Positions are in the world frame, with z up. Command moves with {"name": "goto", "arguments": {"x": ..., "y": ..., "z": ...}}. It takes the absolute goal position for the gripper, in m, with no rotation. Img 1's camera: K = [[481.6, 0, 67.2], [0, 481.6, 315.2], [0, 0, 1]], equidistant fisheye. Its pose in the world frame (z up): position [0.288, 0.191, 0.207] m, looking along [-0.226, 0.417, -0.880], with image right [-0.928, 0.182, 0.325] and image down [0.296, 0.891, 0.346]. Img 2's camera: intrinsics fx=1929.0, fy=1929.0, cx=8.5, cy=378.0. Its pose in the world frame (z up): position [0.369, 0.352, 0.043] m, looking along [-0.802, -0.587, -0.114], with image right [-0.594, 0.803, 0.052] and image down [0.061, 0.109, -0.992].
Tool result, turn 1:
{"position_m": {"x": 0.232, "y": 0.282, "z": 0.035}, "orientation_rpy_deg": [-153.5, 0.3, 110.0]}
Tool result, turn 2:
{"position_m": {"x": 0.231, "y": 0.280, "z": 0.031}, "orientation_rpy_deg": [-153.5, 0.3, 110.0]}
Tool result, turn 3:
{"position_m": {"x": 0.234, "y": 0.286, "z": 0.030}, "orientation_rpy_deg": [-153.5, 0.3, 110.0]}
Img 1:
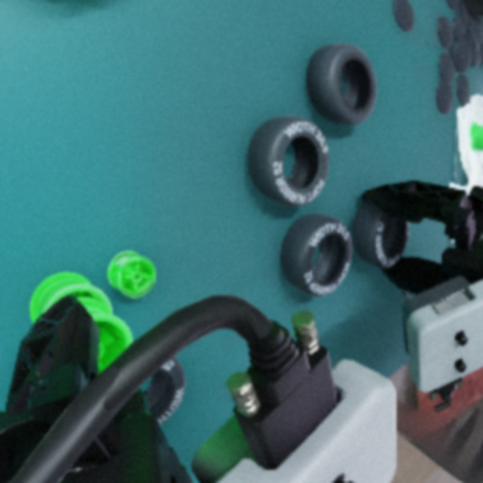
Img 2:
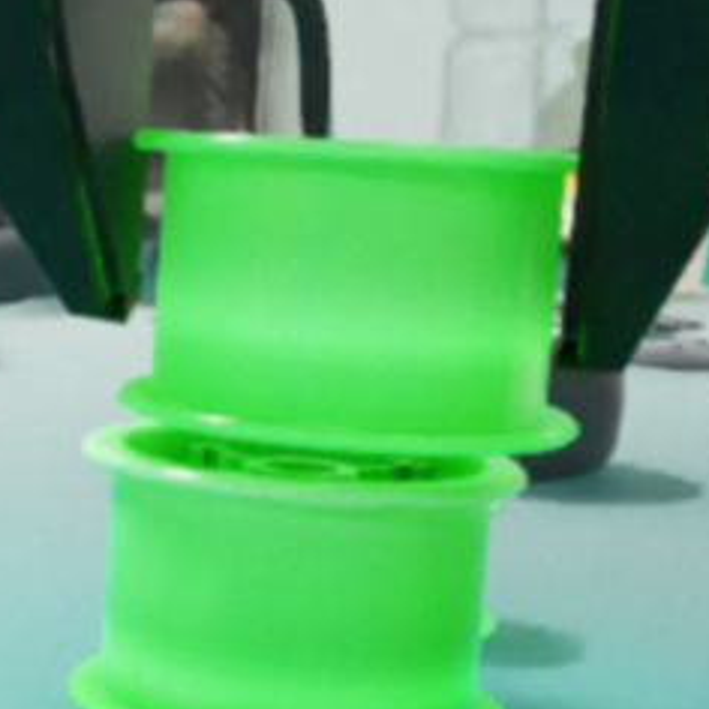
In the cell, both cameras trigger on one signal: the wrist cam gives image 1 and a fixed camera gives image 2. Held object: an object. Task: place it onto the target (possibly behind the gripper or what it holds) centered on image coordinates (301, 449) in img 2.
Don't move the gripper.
{"name": "goto", "arguments": {"x": 0.234, "y": 0.286, "z": 0.030}}
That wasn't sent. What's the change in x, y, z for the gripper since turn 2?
{"x": 0.003, "y": 0.006, "z": -0.001}
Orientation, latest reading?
[-153.5, 0.3, 110.0]
